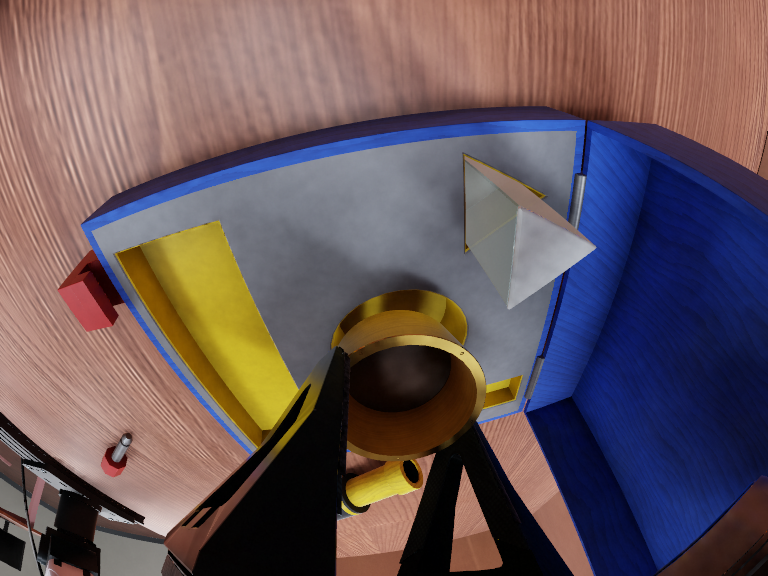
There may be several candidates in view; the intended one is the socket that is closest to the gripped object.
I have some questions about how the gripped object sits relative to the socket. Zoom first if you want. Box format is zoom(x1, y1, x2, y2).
zoom(230, 200, 510, 480)
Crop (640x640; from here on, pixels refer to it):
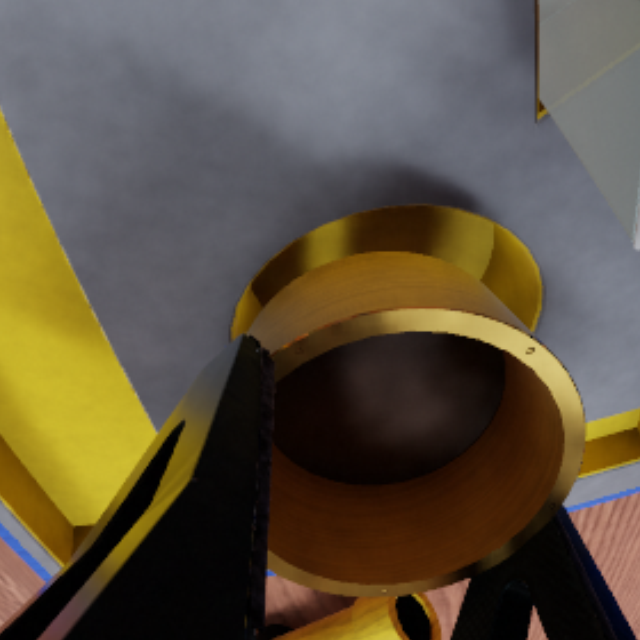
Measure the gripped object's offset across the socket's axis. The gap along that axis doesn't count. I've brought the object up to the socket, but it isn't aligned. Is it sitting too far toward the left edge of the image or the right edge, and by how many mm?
The left edge, 4 mm
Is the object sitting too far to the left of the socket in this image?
Yes
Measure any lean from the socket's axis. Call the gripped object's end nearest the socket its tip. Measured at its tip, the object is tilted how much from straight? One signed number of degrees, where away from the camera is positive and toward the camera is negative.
+16°
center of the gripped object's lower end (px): [379, 378]
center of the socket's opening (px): [391, 332]
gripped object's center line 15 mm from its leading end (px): [391, 430]
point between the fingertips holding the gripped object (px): [393, 444]
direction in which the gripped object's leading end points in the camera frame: [-0.09, -0.36, 0.93]
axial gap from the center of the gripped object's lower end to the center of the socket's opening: 10 mm
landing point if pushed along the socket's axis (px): [370, 336]
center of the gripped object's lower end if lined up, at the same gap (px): [401, 374]
